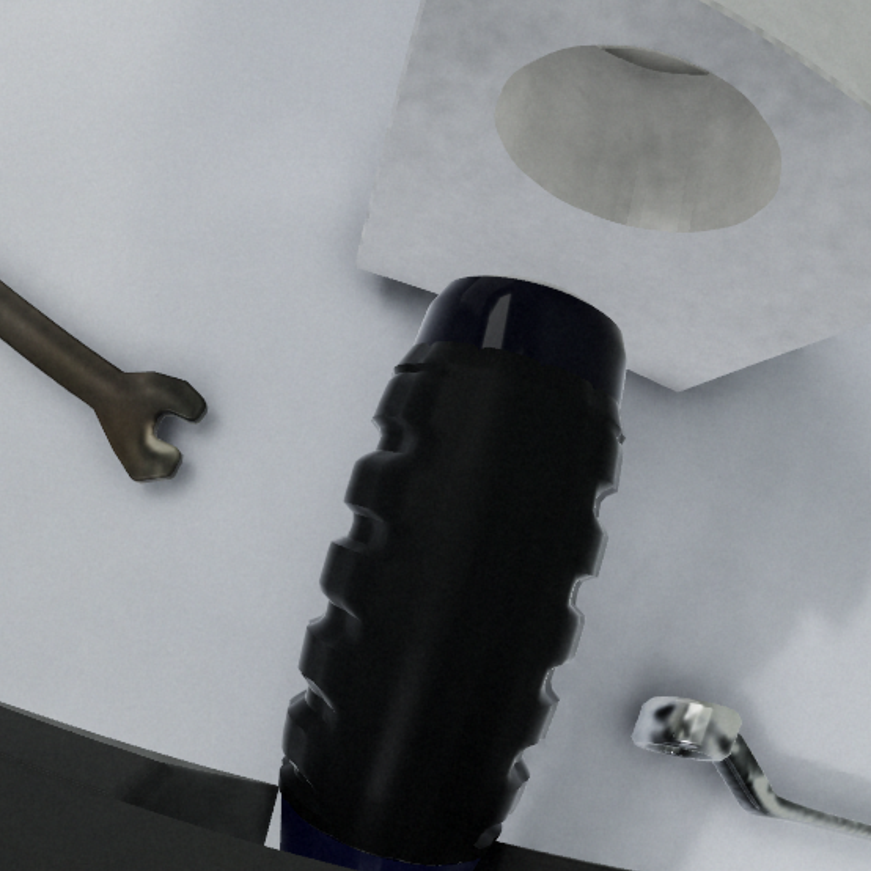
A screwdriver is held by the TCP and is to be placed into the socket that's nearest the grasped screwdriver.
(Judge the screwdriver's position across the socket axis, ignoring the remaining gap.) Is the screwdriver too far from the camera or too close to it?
Too far from the camera, by 11 mm.

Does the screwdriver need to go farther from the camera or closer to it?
Closer to the camera, by 11 mm.

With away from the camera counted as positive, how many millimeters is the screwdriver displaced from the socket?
11 mm

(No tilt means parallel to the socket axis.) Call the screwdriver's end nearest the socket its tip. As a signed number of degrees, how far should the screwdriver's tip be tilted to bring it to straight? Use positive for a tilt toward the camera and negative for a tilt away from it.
-5°

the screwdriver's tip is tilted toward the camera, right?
yes

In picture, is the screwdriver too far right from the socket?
No

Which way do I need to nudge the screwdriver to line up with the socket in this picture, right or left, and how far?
Right, 8 mm
